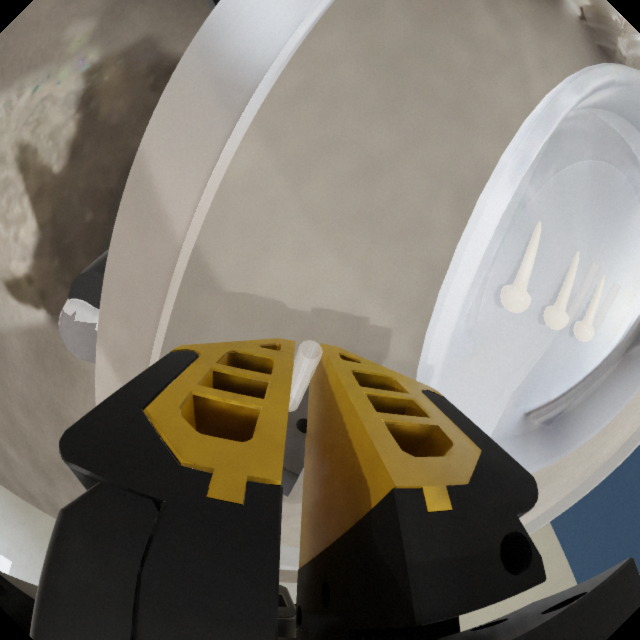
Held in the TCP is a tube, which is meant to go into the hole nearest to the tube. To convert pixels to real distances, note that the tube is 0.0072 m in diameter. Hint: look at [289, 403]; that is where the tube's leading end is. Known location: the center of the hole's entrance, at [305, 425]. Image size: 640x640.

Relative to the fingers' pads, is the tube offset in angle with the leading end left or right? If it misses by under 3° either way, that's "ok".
ok
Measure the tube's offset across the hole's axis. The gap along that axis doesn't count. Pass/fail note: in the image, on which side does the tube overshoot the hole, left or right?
Left
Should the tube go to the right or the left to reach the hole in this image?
The right
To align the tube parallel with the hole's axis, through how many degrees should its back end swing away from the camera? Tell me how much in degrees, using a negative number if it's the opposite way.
+23
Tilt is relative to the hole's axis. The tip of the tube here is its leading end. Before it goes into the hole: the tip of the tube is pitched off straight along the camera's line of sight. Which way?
Away from the lens
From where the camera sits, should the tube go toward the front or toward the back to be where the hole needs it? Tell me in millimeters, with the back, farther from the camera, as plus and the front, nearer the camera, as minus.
+2.4 mm
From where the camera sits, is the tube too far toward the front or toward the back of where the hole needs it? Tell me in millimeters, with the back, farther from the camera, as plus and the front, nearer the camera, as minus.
-2.4 mm
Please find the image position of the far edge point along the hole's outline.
[308, 419]
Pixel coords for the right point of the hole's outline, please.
[315, 429]
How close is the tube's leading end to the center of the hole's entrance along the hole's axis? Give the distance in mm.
11.9 mm
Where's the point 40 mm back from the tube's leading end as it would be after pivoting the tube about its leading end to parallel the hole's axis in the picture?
[319, 317]
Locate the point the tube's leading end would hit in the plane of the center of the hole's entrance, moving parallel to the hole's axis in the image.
[283, 421]
